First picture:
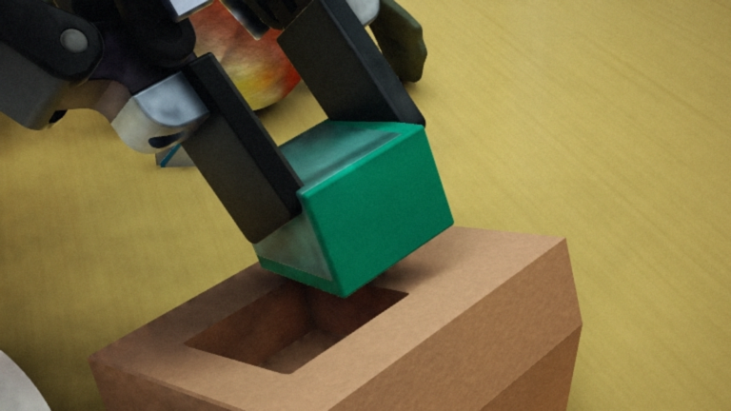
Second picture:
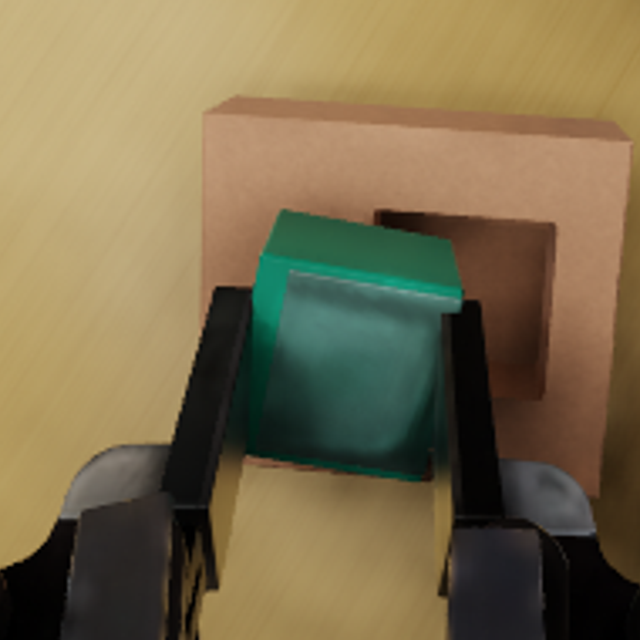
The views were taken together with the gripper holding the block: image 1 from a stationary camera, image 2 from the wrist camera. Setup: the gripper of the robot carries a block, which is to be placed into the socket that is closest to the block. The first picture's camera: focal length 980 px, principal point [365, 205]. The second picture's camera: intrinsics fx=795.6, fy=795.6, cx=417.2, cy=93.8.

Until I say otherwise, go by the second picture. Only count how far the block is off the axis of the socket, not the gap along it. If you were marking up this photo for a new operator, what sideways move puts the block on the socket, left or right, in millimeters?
Right, 21.3 mm
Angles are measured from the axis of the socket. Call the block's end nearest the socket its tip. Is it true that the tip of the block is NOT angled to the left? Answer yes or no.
no
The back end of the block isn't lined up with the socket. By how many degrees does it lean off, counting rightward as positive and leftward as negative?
+6°
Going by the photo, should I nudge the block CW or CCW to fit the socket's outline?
Nudge it 9° CCW.
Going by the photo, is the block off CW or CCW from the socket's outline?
It's off 9° CW.
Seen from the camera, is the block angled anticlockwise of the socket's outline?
No
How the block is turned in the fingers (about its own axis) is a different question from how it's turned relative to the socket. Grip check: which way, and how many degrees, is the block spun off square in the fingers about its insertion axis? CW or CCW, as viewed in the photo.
CW 8°
